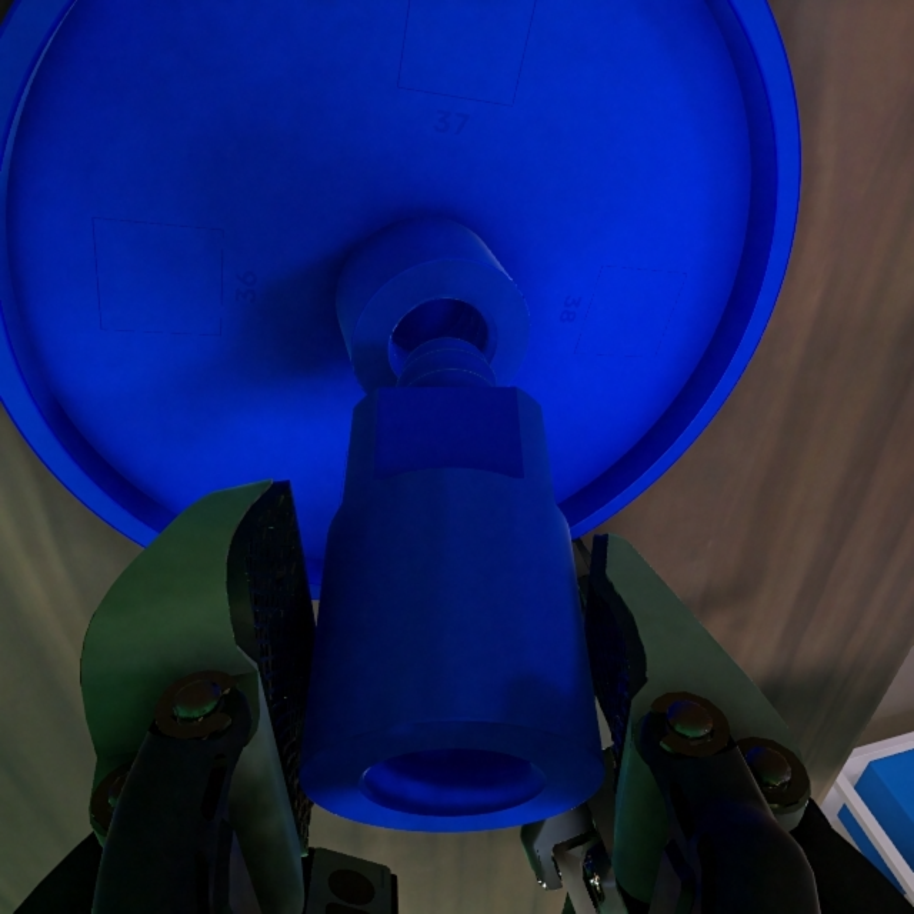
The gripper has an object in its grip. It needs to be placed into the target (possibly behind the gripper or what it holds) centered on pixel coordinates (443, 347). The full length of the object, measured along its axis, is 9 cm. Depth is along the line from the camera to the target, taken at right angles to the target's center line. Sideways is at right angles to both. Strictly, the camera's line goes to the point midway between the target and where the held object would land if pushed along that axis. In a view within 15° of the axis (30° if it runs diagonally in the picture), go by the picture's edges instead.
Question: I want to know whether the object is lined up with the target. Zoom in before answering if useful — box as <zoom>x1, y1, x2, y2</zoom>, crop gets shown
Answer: <zoom>190, 170, 720, 700</zoom>
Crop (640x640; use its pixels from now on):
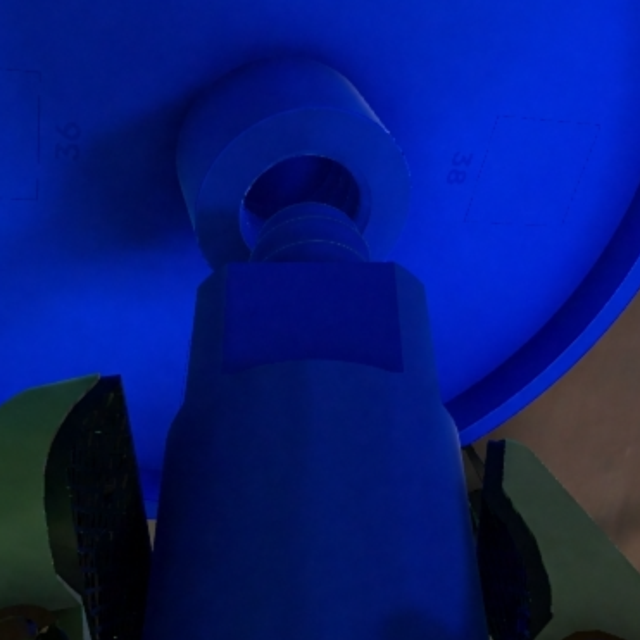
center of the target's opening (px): (306, 214)
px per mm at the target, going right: 5.2
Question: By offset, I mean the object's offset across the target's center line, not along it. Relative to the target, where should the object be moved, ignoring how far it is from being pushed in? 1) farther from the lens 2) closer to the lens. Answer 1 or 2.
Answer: 1
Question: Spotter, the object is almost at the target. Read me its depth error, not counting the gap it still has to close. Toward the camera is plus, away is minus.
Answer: +2.7 mm
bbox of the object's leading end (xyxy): [262, 197, 358, 271]
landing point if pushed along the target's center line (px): (295, 206)
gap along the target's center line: 11.0 mm
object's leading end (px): (310, 235)
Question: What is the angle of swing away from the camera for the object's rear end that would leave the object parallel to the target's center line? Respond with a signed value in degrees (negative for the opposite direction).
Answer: -3.5
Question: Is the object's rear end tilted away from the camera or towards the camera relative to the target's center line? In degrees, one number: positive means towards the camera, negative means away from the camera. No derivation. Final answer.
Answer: -3.5
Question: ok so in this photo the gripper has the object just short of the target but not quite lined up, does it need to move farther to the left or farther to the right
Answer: farther to the right
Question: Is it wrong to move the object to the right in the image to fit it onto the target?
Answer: No
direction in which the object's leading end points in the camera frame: [-0.02, -0.74, 0.68]
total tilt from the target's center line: 16.7 degrees
